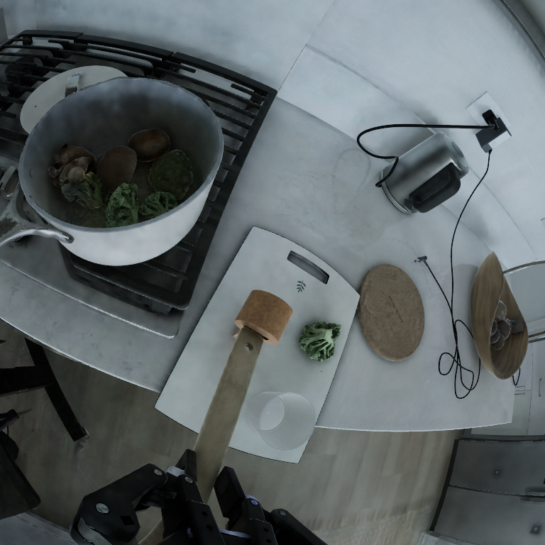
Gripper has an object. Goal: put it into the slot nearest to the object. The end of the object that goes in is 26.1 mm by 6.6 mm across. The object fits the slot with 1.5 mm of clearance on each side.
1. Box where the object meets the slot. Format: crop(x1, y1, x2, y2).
crop(190, 290, 310, 410)
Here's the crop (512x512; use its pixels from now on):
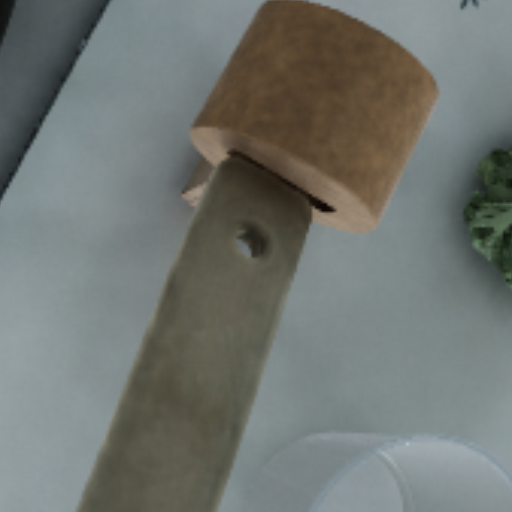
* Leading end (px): (268, 179)
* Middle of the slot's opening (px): (281, 182)
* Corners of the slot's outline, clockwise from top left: (223, 152), (235, 148), (339, 211), (324, 213)
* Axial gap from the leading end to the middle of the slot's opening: 2 mm
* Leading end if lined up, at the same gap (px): (277, 189)
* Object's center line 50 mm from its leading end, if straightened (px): (165, 369)
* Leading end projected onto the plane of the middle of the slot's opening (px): (272, 171)
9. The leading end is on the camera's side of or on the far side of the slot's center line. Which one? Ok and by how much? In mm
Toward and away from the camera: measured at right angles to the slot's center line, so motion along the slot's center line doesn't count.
Can't tell exactly from this view: somewhere between 12 mm to the camera's side and 1 mm to the far side. I'd look again from closer, or from another side.
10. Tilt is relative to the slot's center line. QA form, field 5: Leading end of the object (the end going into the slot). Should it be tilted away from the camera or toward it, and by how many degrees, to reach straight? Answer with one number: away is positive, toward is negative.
-23°
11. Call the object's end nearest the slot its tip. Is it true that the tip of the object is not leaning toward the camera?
Yes
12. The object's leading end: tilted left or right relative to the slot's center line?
Left
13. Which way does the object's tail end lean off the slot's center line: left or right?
Right
